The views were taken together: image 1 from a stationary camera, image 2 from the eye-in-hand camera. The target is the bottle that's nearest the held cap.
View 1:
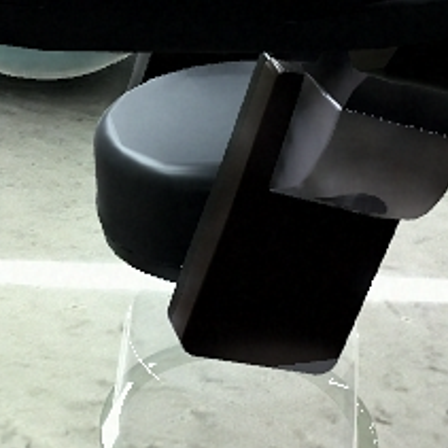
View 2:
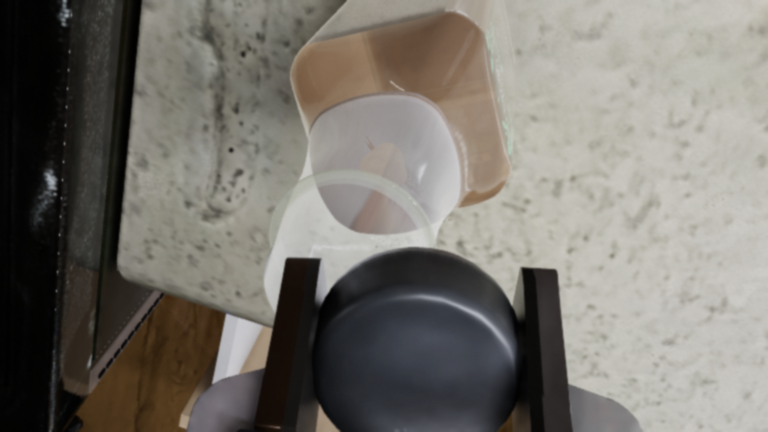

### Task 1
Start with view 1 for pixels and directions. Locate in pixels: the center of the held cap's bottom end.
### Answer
(239, 213)

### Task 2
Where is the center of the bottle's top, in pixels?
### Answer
(240, 324)

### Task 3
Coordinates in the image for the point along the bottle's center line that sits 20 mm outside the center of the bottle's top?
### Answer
(250, 195)

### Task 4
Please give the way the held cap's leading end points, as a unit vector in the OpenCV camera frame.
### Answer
[0.12, 0.86, 0.50]

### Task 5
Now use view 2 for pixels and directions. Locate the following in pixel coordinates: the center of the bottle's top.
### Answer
(334, 291)

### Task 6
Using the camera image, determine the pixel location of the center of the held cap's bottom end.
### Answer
(417, 334)

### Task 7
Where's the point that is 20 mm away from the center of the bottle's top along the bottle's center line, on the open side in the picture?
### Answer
(310, 353)

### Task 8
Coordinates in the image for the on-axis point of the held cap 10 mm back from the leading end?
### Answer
(415, 363)

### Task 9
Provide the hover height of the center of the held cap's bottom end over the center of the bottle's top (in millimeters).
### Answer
5.2

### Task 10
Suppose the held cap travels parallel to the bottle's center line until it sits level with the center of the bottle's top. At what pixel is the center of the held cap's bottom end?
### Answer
(420, 319)

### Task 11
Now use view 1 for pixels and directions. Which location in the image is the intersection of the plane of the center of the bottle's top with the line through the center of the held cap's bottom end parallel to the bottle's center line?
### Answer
(236, 243)

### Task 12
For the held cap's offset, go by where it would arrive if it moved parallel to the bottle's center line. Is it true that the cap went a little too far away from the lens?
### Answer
Yes

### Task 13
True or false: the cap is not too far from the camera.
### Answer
False

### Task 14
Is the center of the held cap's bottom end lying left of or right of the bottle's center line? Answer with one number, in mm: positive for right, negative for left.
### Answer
-1.3

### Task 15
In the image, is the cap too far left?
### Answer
Yes

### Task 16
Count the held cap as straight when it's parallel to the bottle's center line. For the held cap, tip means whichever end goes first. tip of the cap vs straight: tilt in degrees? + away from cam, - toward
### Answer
-3°

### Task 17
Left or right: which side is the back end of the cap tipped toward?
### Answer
Left

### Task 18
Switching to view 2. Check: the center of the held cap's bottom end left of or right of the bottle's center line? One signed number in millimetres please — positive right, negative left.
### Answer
+18.5

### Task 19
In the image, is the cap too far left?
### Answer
No
